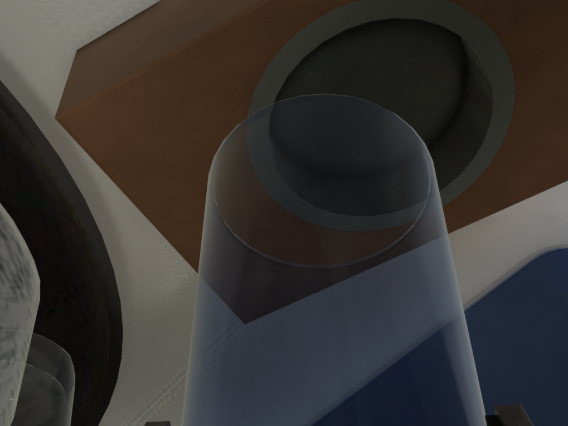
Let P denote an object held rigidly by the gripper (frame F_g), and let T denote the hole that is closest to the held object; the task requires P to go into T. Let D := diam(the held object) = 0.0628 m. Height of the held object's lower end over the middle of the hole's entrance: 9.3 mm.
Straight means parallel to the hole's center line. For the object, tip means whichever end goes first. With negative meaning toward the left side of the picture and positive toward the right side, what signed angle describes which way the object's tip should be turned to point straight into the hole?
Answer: -8°
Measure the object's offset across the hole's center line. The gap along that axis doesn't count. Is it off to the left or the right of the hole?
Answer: left
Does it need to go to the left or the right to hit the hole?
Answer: right
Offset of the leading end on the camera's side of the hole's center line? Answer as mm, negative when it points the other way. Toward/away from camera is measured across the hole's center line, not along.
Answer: -5.9
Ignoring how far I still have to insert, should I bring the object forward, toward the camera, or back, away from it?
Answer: I should bring it forward.
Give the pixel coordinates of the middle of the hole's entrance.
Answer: (381, 128)
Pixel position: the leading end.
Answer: (320, 189)
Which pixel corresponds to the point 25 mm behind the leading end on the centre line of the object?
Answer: (323, 252)
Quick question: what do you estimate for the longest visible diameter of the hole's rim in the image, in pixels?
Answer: 233 px
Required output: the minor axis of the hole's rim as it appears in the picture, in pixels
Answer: 187 px
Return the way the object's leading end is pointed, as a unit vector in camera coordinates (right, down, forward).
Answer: [0.01, -0.66, 0.75]
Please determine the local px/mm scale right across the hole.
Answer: 3.6
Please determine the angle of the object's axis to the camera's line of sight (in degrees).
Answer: 39 deg
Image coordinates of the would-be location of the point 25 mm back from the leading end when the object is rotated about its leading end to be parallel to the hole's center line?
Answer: (337, 249)
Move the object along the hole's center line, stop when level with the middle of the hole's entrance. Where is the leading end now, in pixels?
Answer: (315, 170)
